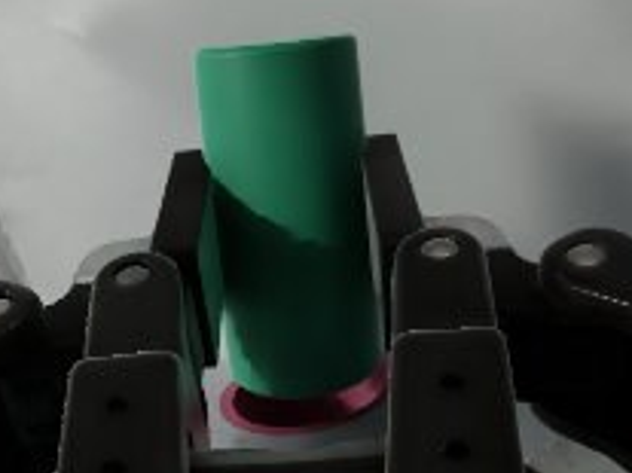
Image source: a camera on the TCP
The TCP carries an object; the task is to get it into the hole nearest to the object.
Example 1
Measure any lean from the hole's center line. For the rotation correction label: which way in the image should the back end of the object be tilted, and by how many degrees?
Left, 6°
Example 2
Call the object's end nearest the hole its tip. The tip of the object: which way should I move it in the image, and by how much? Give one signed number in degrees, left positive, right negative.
-6°
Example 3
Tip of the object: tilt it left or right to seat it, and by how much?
Right by 6°
